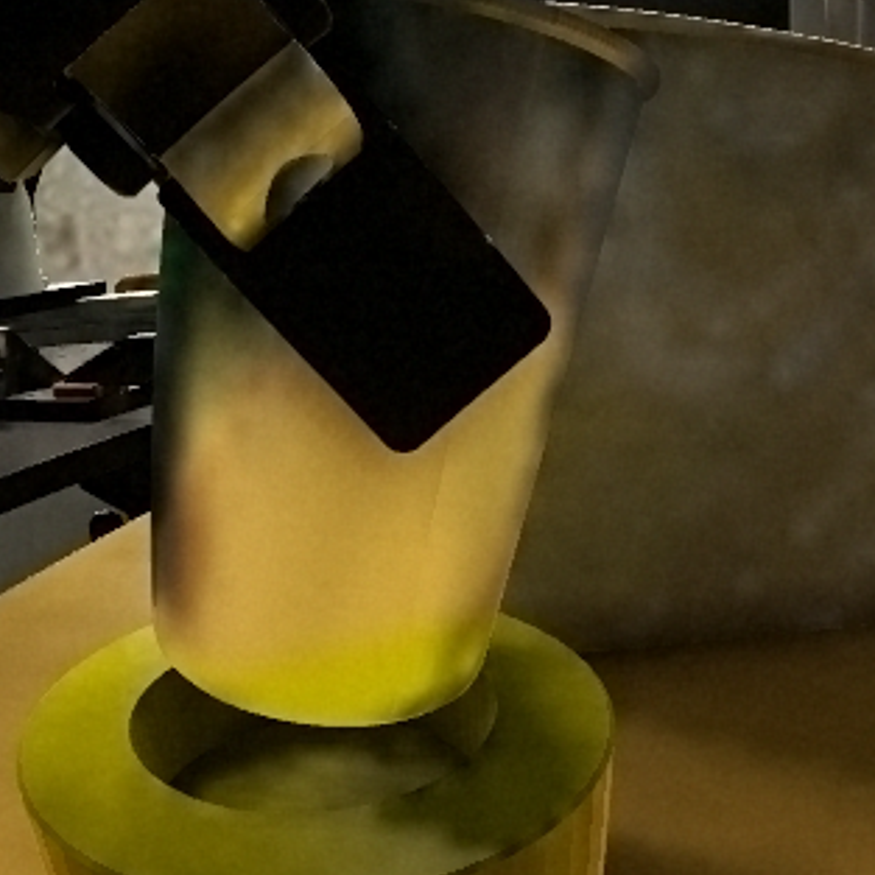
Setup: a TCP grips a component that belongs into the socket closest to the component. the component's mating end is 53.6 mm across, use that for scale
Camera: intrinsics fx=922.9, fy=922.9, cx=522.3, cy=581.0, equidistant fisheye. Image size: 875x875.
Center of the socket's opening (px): [311, 703]
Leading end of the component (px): [316, 652]
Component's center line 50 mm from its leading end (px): [361, 329]
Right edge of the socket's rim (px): [492, 686]
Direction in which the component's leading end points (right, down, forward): [-0.19, 0.92, 0.33]
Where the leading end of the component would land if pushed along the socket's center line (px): [318, 678]

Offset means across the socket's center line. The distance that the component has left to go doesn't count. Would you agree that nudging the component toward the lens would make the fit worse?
No

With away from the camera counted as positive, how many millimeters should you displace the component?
-7.7 mm

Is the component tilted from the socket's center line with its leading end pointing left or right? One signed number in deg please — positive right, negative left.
-10

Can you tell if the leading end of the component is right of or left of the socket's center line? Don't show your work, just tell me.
Right

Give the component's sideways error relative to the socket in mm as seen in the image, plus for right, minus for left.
+1.5 mm
